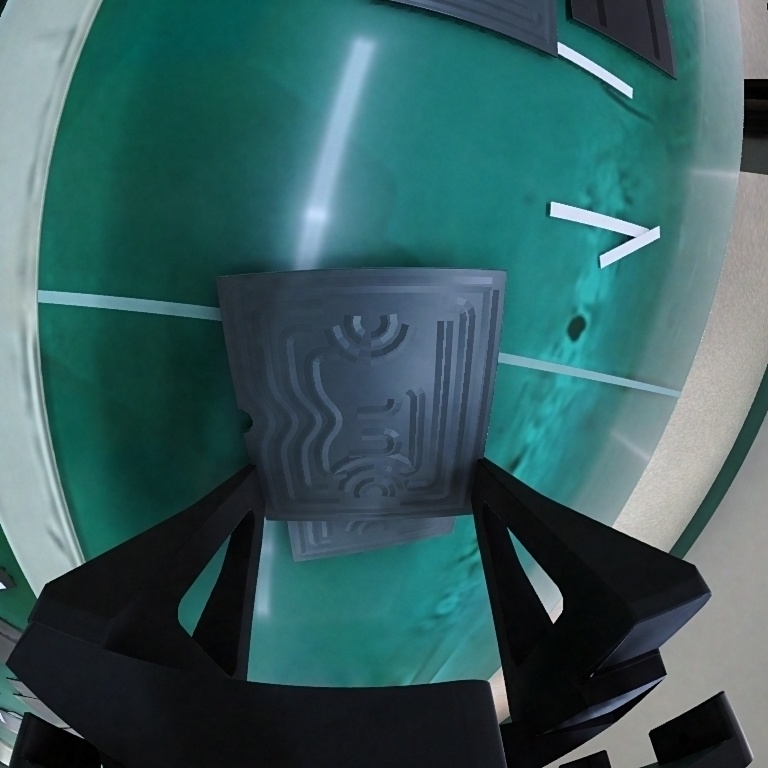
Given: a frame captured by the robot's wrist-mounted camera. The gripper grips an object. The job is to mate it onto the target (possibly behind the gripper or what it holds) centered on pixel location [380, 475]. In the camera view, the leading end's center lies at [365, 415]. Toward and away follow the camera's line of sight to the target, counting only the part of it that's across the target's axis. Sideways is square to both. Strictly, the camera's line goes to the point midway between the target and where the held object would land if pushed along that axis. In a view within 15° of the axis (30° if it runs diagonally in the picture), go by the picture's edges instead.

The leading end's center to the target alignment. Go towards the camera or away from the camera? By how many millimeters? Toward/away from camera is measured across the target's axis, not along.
Away, 34.2 mm
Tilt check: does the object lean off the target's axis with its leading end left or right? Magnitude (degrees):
Right, 14°
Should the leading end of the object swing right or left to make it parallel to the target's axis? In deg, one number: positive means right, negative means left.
-14
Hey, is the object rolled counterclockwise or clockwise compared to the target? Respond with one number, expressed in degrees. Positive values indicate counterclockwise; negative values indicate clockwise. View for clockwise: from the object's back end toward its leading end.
3
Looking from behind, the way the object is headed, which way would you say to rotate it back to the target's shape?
Clockwise.
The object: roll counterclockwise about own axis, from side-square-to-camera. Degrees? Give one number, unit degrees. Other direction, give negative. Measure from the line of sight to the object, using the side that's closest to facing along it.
1
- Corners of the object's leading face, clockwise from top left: [218, 276], [505, 269], [471, 510], [267, 516]
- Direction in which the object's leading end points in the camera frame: [-0.05, -0.45, 0.89]
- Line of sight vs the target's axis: 41°
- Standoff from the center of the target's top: 14.0 mm
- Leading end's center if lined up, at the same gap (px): [393, 500]
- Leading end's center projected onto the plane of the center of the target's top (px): [353, 393]
